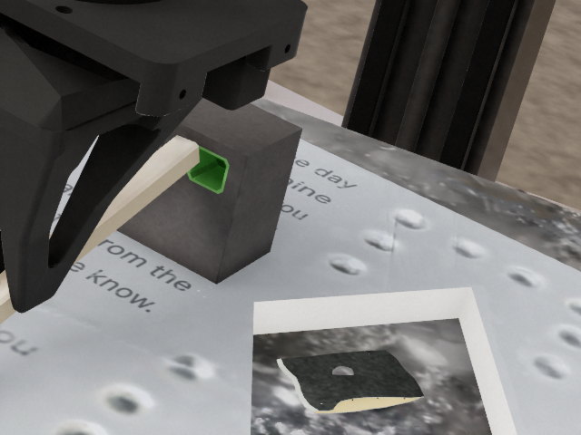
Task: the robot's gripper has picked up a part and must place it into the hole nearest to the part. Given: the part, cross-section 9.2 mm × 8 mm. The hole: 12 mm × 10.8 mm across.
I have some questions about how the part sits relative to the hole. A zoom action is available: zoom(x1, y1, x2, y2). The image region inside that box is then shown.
zoom(90, 70, 230, 210)
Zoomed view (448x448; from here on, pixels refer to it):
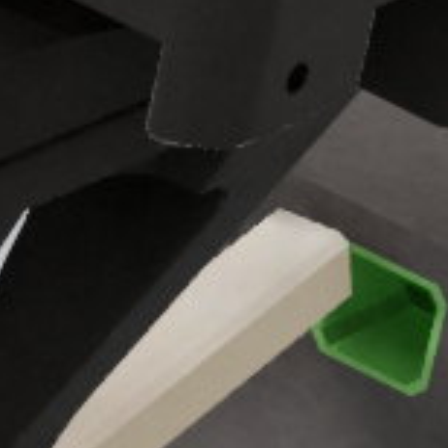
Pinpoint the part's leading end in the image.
[311, 254]
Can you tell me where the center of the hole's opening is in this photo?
[378, 318]
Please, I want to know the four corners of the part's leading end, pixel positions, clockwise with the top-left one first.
[272, 205], [348, 235], [351, 303], [275, 272]
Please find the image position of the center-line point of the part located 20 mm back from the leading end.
[183, 356]
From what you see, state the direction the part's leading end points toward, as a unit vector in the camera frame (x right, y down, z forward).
[0.56, -0.51, 0.66]
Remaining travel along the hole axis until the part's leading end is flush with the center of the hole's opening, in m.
0.0042 m
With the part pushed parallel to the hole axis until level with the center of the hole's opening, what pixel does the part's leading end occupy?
[336, 242]
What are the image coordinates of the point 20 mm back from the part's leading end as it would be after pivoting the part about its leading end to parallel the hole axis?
[190, 310]
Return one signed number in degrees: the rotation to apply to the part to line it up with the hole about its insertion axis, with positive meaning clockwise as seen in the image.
6
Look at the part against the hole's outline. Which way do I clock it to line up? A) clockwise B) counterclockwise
A
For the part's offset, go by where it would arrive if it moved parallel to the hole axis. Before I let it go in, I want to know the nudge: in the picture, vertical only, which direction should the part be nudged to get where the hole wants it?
Down
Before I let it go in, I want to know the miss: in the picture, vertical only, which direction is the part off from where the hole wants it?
Up
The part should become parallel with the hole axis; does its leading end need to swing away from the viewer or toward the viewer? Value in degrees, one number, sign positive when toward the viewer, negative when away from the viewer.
-11
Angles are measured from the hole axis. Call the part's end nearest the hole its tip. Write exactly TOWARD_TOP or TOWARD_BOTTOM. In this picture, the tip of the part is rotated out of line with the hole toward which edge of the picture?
TOWARD_TOP
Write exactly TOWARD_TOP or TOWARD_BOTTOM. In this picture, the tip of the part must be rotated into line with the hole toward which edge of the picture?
TOWARD_BOTTOM
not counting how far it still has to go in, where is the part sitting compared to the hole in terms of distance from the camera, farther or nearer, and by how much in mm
farther, 0.6 mm
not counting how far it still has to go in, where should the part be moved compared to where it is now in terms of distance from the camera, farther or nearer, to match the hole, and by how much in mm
nearer, 0.6 mm
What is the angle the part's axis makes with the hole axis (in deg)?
15
